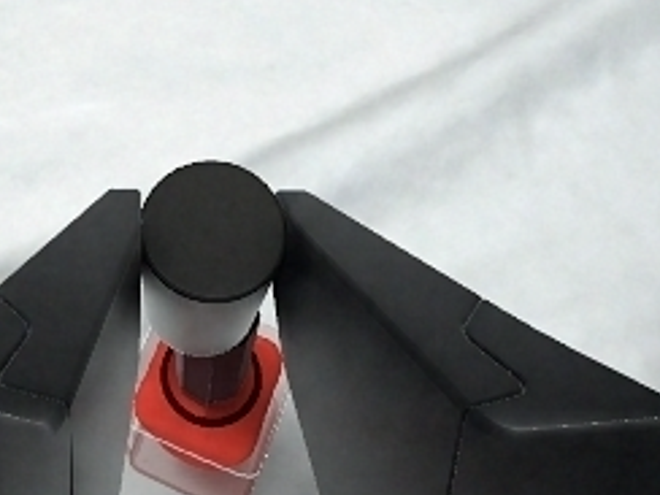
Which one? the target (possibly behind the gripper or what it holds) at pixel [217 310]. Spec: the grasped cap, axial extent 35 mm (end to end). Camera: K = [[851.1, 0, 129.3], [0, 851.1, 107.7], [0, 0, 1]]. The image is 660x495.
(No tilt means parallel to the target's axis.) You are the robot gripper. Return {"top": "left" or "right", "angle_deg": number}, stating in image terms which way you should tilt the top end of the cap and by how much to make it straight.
{"top": "left", "angle_deg": 1.8}
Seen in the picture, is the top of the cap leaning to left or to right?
right
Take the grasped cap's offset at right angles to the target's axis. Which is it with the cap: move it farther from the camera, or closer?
Move it closer to the camera, 0.9 mm.
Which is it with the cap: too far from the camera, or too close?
Too far from the camera, 0.9 mm.
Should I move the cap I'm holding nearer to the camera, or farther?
I should move it nearer.
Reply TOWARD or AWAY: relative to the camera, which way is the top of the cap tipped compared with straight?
TOWARD
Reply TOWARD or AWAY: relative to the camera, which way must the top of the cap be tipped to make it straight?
AWAY
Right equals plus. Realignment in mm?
2.8 mm
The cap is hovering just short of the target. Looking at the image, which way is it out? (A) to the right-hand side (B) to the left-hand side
B
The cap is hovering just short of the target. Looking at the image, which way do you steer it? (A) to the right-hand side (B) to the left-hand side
A
